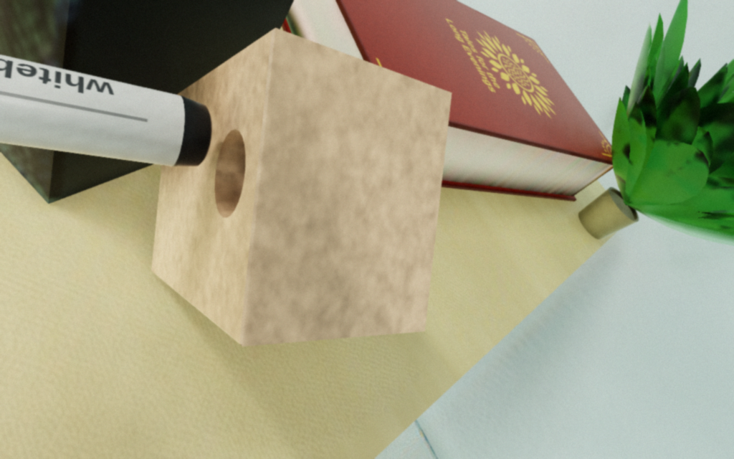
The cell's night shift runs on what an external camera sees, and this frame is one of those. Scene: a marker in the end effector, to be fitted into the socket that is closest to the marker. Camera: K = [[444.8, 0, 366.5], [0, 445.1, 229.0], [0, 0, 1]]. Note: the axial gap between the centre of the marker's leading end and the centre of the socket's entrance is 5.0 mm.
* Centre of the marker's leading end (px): (204, 136)
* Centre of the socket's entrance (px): (228, 173)
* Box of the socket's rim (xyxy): [214, 129, 245, 217]
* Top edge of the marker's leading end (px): (207, 105)
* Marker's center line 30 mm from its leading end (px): (50, 108)
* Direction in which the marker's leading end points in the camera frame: [0.80, 0.06, 0.60]
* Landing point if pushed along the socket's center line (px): (224, 140)
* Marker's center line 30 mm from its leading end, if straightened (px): (50, 106)
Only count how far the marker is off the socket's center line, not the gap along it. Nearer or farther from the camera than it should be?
farther
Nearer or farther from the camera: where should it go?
nearer
